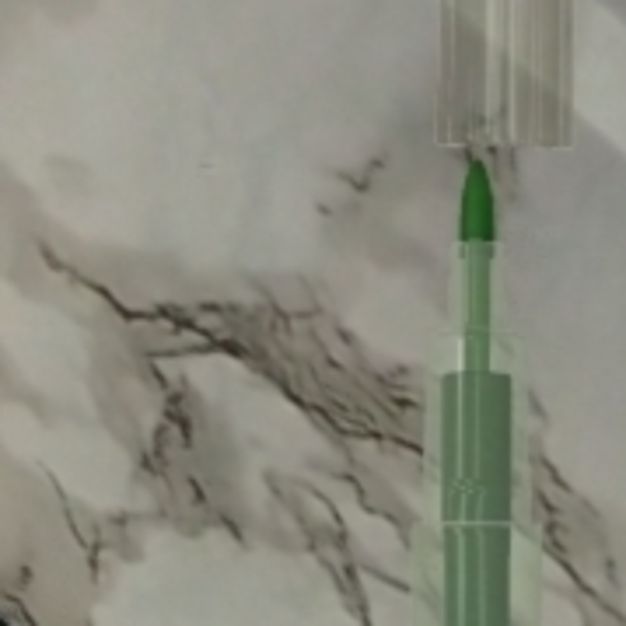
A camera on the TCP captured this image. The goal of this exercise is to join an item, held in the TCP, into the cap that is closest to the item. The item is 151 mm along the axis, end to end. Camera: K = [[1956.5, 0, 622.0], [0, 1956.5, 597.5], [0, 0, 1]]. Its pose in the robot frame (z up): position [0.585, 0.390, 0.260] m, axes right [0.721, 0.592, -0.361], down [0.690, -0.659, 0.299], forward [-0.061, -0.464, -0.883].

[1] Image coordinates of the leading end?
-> (477,158)
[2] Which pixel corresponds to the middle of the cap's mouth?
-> (505,145)
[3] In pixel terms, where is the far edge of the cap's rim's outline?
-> (504,146)
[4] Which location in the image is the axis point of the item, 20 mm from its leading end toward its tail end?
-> (477,429)
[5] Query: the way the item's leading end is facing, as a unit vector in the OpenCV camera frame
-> [0.00, -1.00, -0.03]
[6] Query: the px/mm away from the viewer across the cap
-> 0.2
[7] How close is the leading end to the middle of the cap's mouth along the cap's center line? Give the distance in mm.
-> 1 mm
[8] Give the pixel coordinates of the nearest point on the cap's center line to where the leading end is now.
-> (504,159)
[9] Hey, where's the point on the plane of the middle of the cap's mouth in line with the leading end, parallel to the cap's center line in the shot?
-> (477,144)
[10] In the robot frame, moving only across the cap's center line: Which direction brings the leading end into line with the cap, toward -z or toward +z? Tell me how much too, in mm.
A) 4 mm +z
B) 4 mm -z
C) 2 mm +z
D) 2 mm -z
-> B
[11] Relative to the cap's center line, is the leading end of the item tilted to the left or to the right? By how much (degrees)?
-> 1 degree left
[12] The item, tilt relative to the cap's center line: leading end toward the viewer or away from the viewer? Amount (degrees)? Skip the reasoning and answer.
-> 10 degrees away
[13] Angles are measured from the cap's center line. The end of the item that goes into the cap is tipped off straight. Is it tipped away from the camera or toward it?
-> away
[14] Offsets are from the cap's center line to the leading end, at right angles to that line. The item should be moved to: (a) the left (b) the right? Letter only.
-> b
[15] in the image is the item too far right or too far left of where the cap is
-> too far left
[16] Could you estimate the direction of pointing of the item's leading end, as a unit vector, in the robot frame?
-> [-0.69, 0.68, -0.27]
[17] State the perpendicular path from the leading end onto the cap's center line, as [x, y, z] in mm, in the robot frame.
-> [0.6, -0.1, -4.0]
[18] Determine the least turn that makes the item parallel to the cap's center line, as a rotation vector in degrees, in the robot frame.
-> [7, 5, -5]
